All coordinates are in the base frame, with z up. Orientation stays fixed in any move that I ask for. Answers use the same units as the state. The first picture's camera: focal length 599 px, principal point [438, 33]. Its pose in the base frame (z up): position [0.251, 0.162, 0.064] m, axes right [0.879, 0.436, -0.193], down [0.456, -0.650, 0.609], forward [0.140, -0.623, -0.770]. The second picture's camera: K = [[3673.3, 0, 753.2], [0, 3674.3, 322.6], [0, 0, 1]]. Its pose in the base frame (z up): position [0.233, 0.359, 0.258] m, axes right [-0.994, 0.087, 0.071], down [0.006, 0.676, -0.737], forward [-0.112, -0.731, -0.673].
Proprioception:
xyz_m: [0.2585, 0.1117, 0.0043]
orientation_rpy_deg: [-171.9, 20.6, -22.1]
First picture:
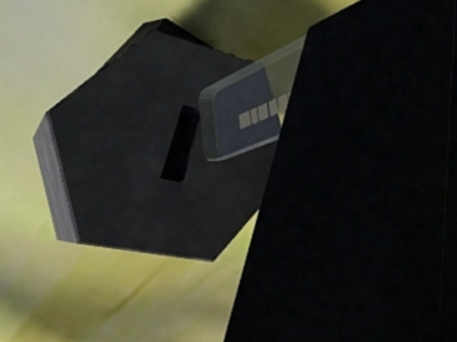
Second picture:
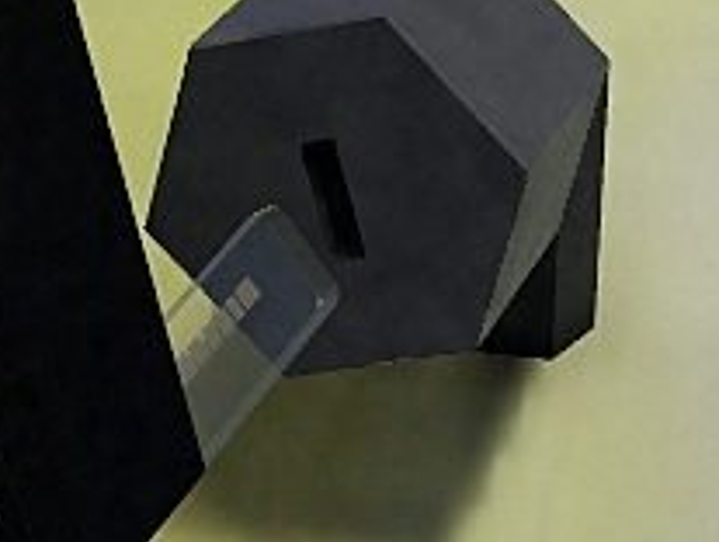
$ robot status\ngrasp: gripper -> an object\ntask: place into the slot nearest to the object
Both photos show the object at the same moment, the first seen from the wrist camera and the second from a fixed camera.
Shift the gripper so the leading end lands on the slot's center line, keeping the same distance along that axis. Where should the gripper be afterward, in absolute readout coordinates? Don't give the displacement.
[0.2576, 0.1110, 0.0070]
